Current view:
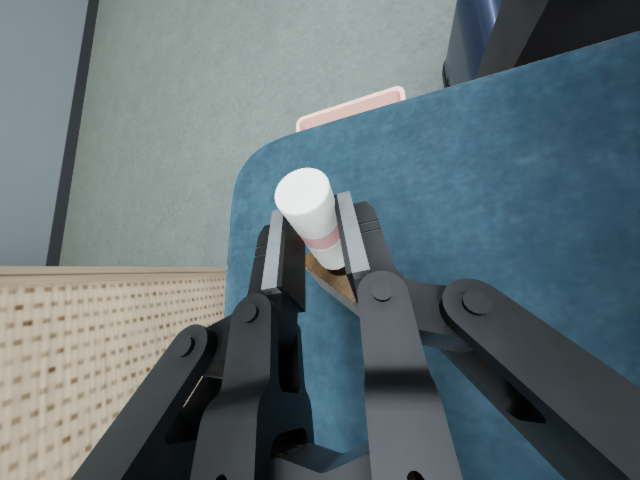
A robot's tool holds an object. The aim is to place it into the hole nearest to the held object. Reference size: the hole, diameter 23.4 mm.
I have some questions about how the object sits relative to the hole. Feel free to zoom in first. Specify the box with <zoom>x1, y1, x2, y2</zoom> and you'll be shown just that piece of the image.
<zoom>230, 120, 430, 320</zoom>
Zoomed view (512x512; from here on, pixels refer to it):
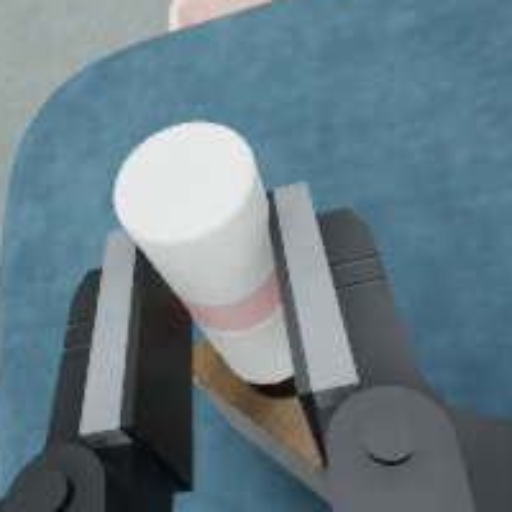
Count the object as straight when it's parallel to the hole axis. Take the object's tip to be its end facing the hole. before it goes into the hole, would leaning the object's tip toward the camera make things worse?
no
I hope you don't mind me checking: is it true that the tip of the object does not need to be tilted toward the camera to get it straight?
No
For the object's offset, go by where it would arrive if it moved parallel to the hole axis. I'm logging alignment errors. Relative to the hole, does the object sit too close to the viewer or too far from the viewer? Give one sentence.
It sits too close to the viewer.
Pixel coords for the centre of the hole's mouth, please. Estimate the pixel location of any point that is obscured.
(282, 354)
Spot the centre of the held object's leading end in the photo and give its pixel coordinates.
(267, 343)
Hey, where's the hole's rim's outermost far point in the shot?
(265, 318)
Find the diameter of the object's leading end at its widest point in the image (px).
87
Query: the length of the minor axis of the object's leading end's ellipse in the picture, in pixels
80
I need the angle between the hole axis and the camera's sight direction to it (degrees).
27
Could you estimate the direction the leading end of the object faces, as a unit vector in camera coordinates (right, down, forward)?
[0.25, 0.42, 0.87]
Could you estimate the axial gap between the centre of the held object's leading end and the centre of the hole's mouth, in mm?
13.8
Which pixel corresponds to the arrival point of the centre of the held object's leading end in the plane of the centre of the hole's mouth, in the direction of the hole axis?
(278, 367)
